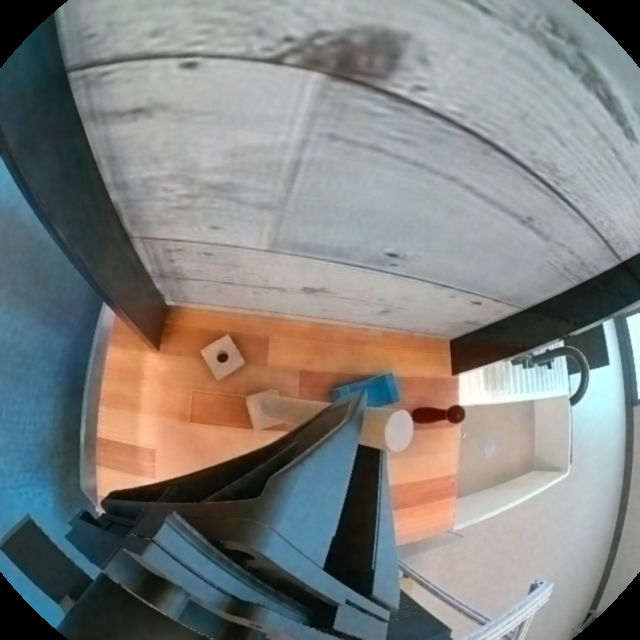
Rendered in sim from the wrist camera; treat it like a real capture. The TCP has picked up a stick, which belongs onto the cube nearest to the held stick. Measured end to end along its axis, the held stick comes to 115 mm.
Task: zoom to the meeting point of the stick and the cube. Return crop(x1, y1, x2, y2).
crop(220, 350, 330, 460)
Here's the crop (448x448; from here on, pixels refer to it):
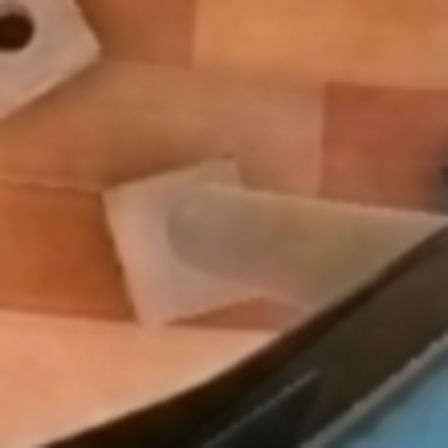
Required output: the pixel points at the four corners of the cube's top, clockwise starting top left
(98, 190), (232, 154), (274, 291), (140, 330)
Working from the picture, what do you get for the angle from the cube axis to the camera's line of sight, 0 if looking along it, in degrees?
5°
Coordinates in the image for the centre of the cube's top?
(186, 242)
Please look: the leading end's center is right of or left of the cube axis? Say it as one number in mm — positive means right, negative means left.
0.3
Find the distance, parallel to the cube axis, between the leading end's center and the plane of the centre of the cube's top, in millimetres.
Unclear from nearly end-on: about 27 to 52 mm. A look from the side would settle it.
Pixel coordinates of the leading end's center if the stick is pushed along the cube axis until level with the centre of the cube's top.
(188, 229)
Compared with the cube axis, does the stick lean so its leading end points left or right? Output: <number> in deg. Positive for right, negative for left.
-17
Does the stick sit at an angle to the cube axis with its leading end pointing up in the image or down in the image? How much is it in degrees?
up, 4°
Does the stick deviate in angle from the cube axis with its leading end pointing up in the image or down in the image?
up
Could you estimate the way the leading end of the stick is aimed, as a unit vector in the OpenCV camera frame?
[-0.54, 0.20, 0.82]
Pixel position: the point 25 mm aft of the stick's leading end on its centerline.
(273, 242)
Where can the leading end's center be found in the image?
(208, 229)
